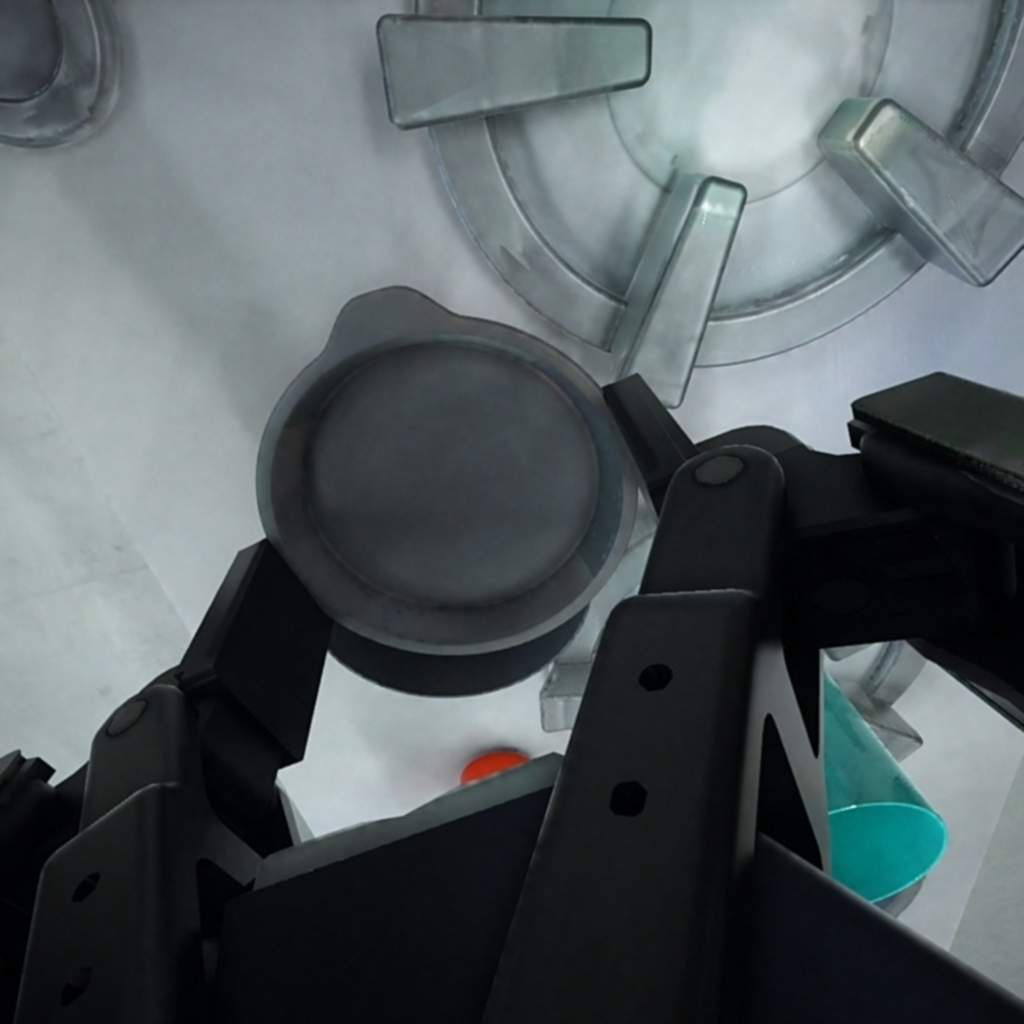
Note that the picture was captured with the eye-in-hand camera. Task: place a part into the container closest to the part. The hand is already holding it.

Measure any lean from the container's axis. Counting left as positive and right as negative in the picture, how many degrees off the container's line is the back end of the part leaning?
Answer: 2°
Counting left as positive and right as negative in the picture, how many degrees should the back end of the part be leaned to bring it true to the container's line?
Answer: -2°
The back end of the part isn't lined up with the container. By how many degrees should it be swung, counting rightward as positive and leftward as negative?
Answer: +2°
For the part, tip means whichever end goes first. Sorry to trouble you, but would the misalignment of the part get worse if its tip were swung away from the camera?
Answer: Yes
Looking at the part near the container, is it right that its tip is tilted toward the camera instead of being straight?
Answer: No
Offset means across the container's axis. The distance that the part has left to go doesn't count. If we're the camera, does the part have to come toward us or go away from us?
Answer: away from us
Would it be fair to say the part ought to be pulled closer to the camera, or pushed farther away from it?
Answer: pushed
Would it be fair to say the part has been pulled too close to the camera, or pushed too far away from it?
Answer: pulled
